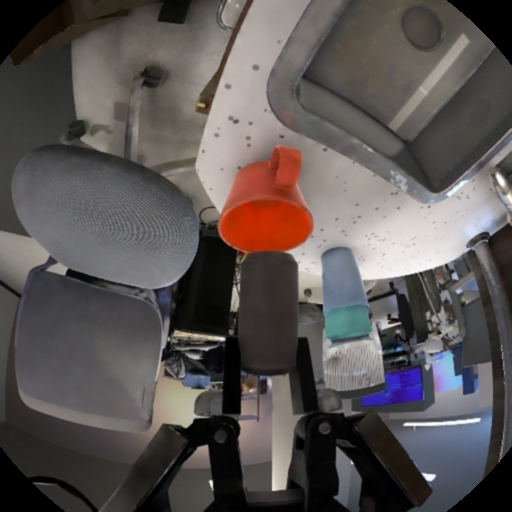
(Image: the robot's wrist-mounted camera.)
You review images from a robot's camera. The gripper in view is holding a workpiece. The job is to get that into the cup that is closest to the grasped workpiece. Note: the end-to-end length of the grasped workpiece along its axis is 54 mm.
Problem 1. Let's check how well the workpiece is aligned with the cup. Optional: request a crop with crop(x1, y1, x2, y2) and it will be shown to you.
crop(60, 90, 360, 390)
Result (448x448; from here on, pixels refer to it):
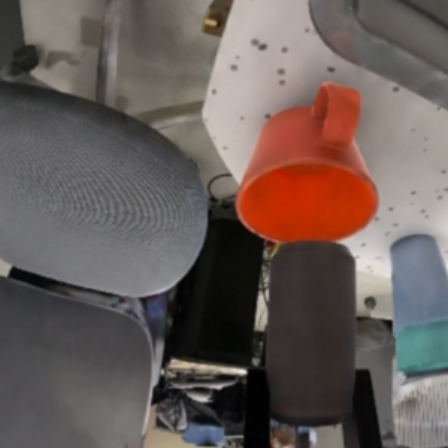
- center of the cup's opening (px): [307, 210]
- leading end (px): [313, 250]
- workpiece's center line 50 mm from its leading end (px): [309, 406]
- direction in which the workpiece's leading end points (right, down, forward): [0.03, -0.96, 0.27]
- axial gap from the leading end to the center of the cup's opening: 25.8 mm
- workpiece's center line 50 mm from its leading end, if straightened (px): [317, 409]
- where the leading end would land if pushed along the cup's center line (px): [310, 189]
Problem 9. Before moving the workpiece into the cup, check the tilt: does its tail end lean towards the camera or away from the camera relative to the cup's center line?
away
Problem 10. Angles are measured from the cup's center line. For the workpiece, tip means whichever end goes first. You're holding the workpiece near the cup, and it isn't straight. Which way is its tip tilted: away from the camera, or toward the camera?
toward
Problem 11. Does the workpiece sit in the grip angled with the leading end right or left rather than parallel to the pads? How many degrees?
right, 1 degree
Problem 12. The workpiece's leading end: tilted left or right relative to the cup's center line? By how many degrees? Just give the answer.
right, 3 degrees
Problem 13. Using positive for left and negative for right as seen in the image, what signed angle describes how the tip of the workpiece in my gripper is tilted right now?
-3°
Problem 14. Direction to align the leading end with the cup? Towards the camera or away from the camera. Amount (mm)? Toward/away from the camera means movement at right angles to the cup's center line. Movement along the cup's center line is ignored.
away, 13.3 mm
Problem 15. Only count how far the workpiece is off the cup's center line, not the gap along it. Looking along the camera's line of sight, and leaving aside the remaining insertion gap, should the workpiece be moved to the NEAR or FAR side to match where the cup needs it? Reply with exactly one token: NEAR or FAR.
FAR
